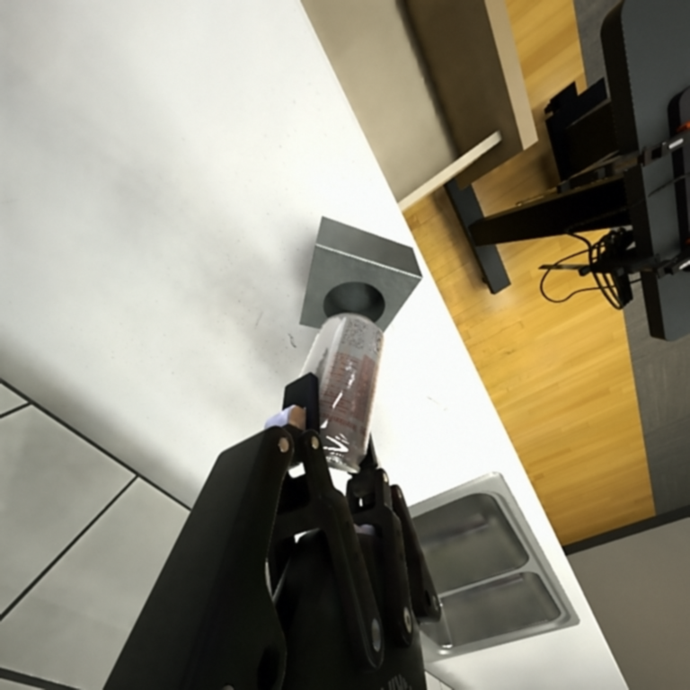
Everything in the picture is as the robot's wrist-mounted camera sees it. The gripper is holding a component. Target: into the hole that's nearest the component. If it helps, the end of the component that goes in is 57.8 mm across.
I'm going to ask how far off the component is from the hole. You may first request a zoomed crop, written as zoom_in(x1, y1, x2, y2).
zoom_in(210, 210, 460, 460)
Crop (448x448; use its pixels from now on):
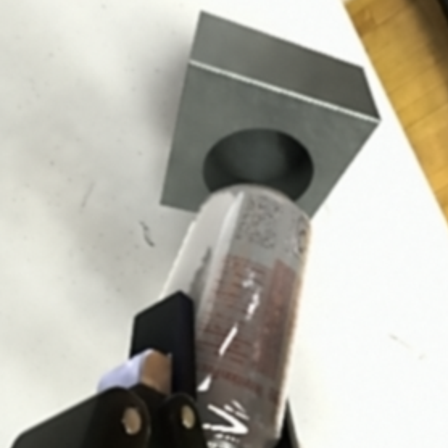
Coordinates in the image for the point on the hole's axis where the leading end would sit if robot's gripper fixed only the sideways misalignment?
[257, 210]
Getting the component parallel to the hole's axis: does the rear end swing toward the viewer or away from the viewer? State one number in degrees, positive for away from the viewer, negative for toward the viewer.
-1.4
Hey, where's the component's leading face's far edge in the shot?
[258, 244]
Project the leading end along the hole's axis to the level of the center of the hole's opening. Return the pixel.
[258, 181]
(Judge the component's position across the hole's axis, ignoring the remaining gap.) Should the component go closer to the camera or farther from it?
Closer
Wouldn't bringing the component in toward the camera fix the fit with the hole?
Yes
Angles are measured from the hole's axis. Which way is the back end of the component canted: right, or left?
It's canted left.
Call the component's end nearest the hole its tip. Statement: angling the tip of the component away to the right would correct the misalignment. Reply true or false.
false
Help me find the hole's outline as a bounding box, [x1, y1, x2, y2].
[202, 128, 313, 212]
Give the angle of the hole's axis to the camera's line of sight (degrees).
42.1°
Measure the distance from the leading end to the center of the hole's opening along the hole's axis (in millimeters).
25 mm
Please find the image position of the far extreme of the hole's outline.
[257, 212]
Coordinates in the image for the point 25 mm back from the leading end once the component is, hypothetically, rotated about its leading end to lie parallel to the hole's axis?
[258, 258]
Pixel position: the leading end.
[258, 217]
